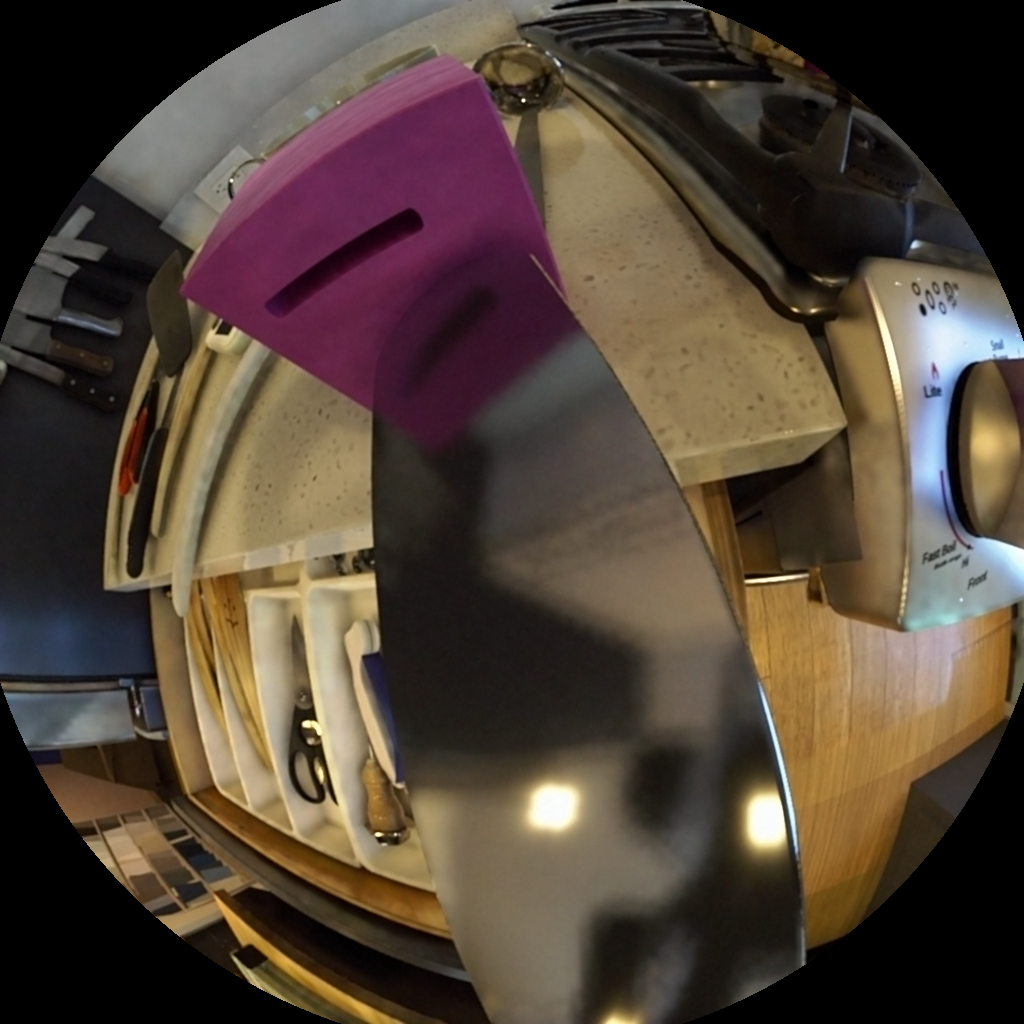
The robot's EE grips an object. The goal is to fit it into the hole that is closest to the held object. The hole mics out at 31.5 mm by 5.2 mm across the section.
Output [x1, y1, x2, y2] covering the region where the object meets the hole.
[120, 70, 680, 630]
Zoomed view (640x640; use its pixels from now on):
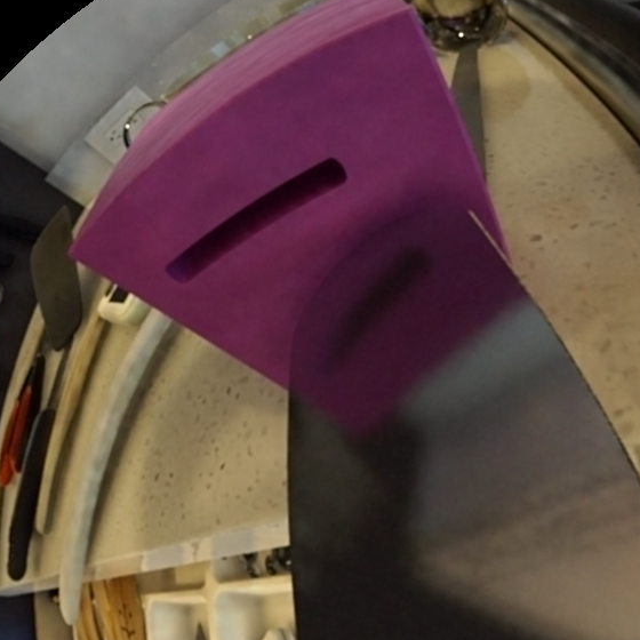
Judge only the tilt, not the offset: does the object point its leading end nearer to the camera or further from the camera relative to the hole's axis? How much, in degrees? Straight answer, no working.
Further, 14.4°
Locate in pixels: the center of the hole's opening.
(246, 223)
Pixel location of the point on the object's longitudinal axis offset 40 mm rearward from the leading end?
(412, 485)
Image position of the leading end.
(366, 242)
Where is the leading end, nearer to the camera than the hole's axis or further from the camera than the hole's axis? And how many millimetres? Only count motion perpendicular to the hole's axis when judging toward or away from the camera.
Further, 0.3 mm
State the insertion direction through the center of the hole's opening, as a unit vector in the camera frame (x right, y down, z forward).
[-0.21, -0.95, 0.24]
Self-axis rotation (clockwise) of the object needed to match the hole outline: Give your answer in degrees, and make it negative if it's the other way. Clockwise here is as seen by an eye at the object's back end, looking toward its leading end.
11.5
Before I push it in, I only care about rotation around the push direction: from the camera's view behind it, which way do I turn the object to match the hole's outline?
Clockwise
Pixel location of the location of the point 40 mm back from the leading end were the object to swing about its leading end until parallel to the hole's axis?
(419, 530)
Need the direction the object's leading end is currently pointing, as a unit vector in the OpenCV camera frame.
[-0.21, -0.85, 0.48]
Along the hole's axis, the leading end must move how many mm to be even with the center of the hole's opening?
6.5 mm
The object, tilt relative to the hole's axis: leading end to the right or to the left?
Right
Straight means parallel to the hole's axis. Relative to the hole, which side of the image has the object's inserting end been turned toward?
Right
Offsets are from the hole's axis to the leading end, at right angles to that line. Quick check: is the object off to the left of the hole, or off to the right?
It's off to the right.
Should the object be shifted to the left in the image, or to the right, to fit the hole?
It should be shifted to the left.
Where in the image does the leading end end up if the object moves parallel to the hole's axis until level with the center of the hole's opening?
(362, 216)
